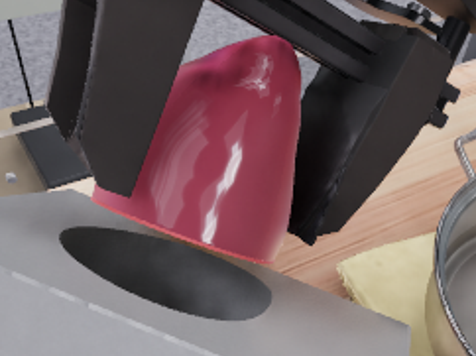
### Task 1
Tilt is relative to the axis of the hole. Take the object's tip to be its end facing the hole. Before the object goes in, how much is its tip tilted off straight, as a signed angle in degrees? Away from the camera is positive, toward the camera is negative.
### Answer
-9.2°
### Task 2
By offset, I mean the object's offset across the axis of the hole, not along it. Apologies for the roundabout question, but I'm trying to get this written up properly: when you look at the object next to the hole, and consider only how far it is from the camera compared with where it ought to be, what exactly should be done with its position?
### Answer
Move it closer to the camera
